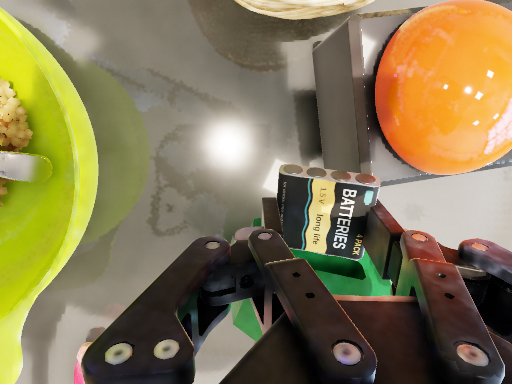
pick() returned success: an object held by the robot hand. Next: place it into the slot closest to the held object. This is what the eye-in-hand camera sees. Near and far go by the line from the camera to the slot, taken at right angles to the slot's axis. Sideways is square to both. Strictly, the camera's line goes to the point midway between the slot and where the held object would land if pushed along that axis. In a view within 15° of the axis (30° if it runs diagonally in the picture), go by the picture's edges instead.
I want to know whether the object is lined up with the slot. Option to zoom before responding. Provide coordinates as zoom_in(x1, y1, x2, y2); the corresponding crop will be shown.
zoom_in(220, 130, 390, 300)
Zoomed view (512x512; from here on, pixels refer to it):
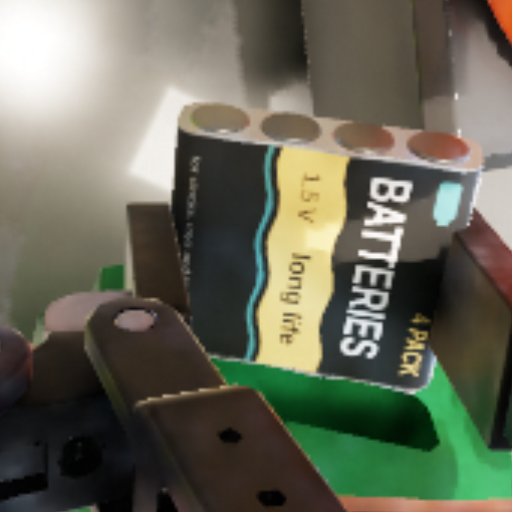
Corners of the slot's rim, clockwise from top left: (181, 341), (425, 396), (443, 455), (185, 399)
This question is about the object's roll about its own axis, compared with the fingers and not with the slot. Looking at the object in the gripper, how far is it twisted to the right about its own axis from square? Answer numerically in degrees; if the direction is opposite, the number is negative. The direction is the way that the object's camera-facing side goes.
-14
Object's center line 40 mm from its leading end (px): (324, 147)
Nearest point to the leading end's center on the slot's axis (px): (328, 369)
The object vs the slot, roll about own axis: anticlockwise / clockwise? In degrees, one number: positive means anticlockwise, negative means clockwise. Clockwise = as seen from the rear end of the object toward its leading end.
-14
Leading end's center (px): (292, 353)
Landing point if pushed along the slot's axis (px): (276, 381)
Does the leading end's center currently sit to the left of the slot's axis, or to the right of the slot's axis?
Left
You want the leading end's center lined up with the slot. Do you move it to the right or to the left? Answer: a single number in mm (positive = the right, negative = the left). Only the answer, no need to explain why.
6
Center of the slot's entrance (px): (311, 397)
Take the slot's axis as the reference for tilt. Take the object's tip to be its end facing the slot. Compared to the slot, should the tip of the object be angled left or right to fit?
Left.
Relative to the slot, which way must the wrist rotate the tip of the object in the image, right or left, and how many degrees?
Left, 16 degrees
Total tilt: 16°
